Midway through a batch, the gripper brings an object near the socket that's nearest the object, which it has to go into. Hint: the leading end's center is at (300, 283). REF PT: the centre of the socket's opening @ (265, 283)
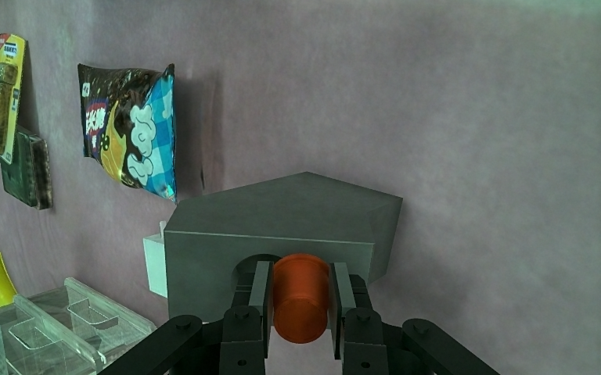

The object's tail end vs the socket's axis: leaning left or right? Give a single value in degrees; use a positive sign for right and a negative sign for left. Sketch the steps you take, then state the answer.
Leading end at (300, 283)
20 mm back along its center line: (300, 308)
If it were straight, that would be at (300, 313)
The difference has a component of 0.6 px left
At about 2.43 px/mm, that's 0.6 / 2.43 = 0.2 mm
Its tail end leans asin(0.2 / 20) = 1° that way, so its leading end points right
=> -1
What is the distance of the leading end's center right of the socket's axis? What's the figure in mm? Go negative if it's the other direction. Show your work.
Leading end at (300, 283), socket at (265, 283)
Gap along the axis ≈ 7.0 mm
Pushed straight in, it lands at (301, 274)
Its miss has a component of 35.1 px right
Scale that way ≈ 2.14 px/mm
Offset = 35.1 / 2.14 = 16.4 mm
=> +16.4
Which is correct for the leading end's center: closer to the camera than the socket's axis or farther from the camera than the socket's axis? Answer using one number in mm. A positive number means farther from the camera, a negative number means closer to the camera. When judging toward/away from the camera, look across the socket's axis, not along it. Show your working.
Leading end at (300, 283), socket at (265, 283)
Gap along the axis ≈ 7.0 mm
Pushed straight in, it lands at (301, 274)
Its miss has a component of 10.9 px closer to the camera
Scale that way ≈ 1.77 px/mm
Offset = 10.9 / 1.77 = 6.2 mm
=> -6.2
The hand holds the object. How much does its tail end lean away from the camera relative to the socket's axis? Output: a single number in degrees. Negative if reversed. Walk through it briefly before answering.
Leading end at (300, 283)
20 mm back along its center line: (300, 308)
If it were straight, that would be at (300, 313)
The difference has a component of 4.0 px closer to the camera
At about 1.95 px/mm, that's 4.0 / 1.95 = 2.1 mm
Its tail end leans asin(2.1 / 20) = 6° that way, so its leading end points farther from the camera
=> -6
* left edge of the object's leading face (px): (266, 281)
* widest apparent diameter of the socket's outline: 70 px
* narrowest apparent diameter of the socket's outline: 57 px
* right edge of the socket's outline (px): (300, 285)
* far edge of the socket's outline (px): (263, 311)
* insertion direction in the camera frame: [0.00, -0.41, 0.91]
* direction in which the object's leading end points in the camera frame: [0.01, -0.31, 0.95]
